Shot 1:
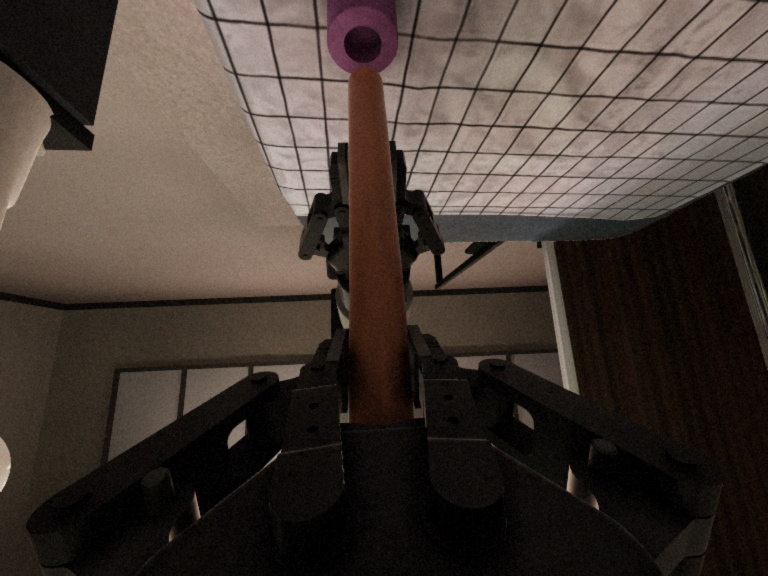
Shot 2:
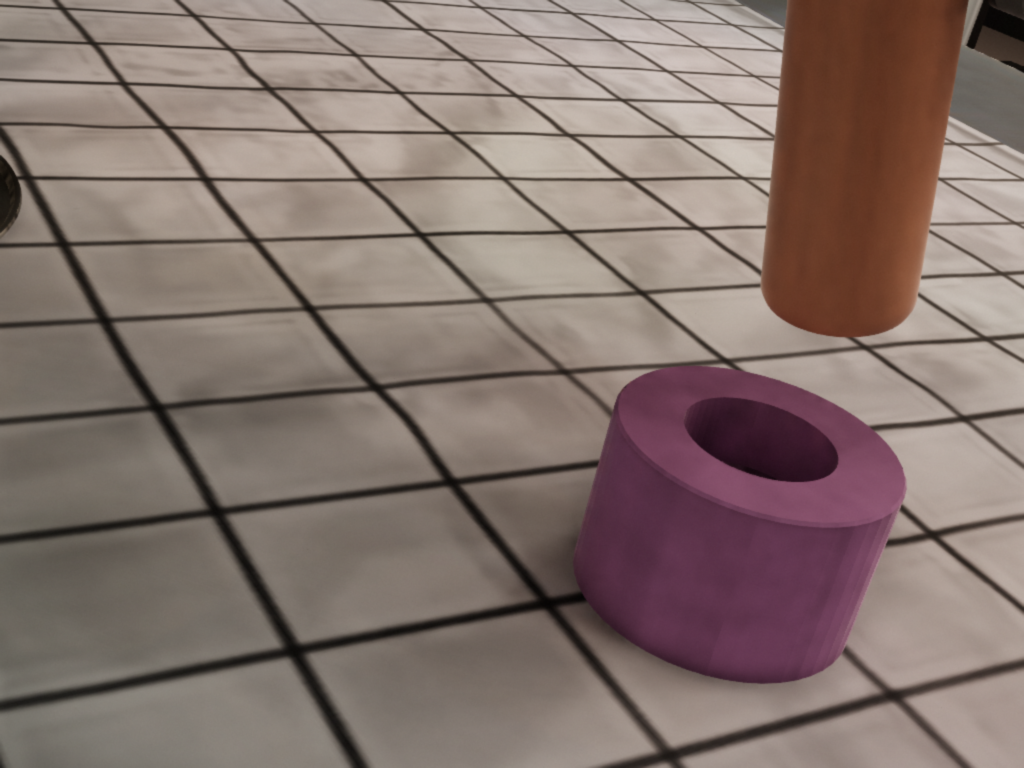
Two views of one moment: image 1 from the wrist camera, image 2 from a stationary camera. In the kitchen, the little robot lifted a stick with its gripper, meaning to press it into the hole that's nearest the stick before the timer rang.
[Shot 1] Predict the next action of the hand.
Tilt the stick's rear end 15° away from the viewer, pivoting on its leading end. Shift the stick 1 mm to the left and 9 mm toward the viewer. Then slide it straight in.
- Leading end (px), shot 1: (365, 84)
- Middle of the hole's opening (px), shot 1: (362, 45)
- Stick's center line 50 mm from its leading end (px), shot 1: (367, 127)
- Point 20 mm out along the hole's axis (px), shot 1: (363, 67)
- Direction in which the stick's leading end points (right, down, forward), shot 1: [-0.05, -0.88, 0.48]
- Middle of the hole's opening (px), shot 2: (760, 437)
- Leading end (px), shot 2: (836, 299)
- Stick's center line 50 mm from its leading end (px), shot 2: (876, 17)
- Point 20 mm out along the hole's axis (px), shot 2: (794, 336)
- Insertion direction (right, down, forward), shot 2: [-0.20, 0.87, 0.46]
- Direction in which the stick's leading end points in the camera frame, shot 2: [0.02, 0.81, 0.59]
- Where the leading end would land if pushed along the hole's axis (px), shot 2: (792, 428)
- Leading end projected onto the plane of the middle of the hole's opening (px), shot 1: (364, 56)
